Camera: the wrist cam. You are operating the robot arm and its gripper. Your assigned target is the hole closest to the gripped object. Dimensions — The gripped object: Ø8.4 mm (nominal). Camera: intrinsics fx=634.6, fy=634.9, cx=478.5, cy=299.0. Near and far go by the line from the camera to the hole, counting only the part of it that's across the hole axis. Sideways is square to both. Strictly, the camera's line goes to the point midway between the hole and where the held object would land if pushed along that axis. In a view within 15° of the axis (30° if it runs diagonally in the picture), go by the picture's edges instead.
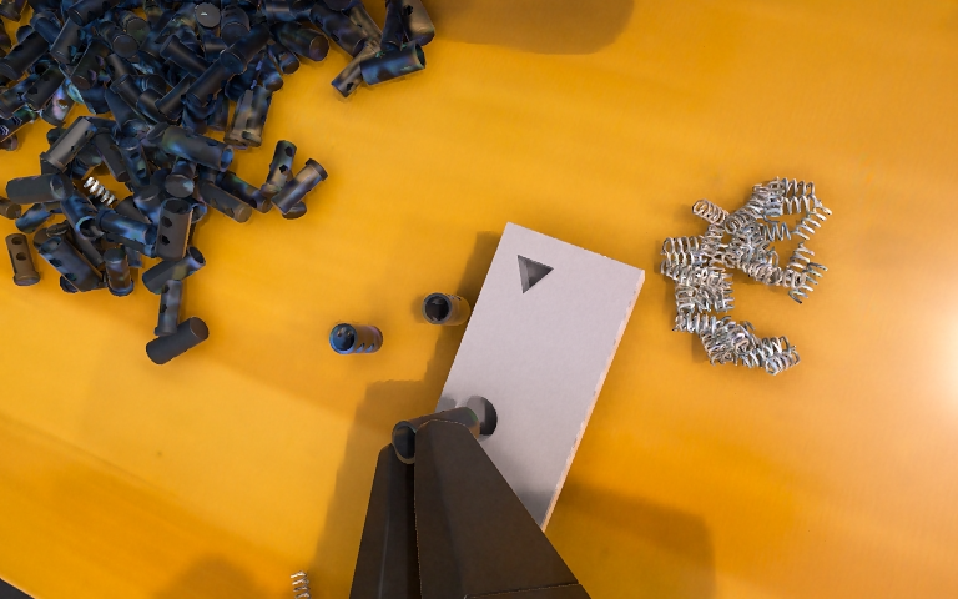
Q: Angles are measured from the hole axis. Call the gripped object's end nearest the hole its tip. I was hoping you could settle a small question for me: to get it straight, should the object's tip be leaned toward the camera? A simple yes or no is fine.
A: No
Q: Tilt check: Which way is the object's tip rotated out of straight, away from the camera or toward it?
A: The tip is rotated 24° toward the camera.
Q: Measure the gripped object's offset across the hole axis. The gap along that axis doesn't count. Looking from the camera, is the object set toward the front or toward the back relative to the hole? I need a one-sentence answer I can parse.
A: It is set toward the front.
